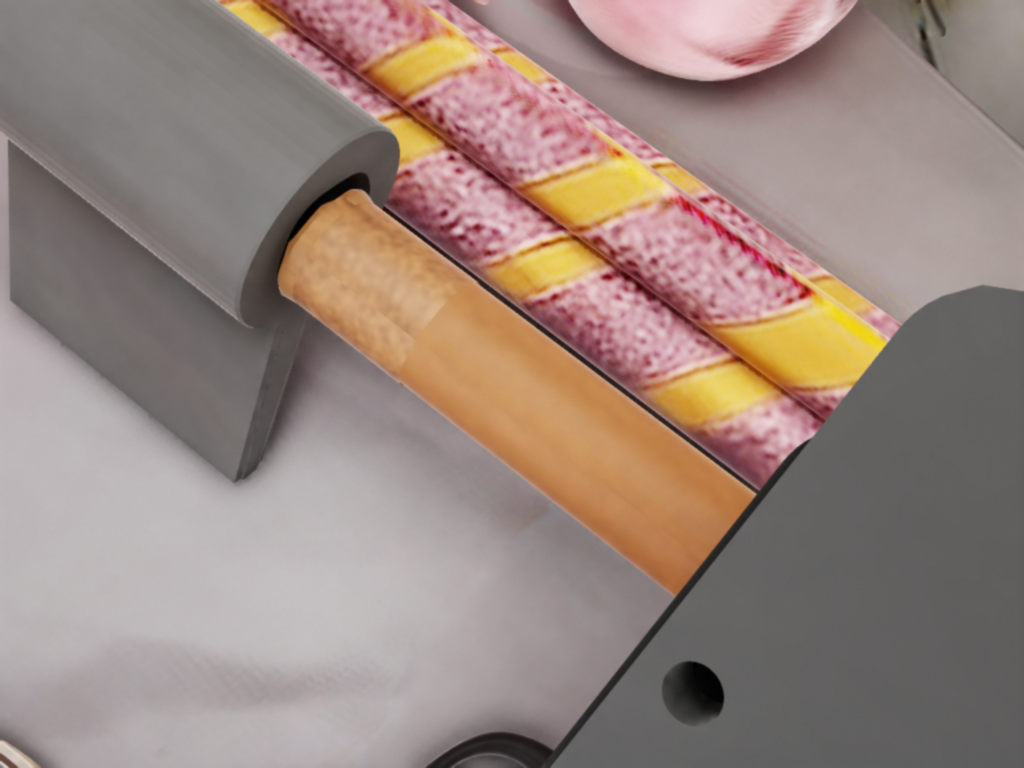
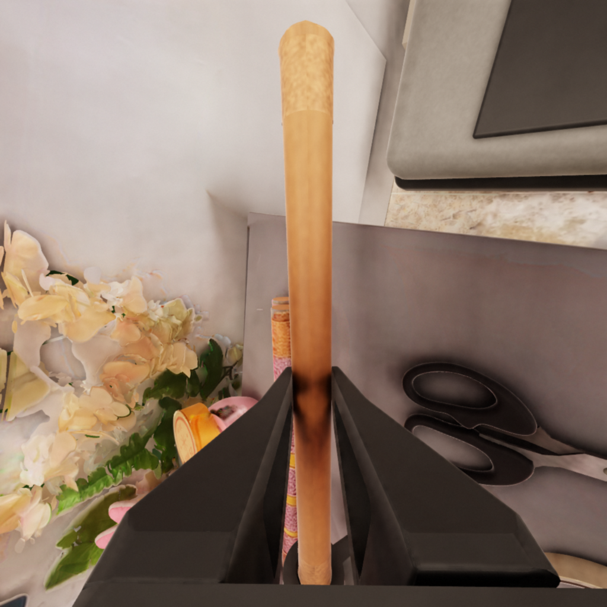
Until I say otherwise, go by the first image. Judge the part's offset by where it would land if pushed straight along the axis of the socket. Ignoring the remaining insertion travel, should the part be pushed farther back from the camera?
Yes.

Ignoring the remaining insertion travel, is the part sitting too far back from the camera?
No.

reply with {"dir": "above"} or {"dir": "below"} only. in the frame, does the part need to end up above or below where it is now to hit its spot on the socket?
{"dir": "above"}

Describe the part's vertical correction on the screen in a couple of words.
Move it up
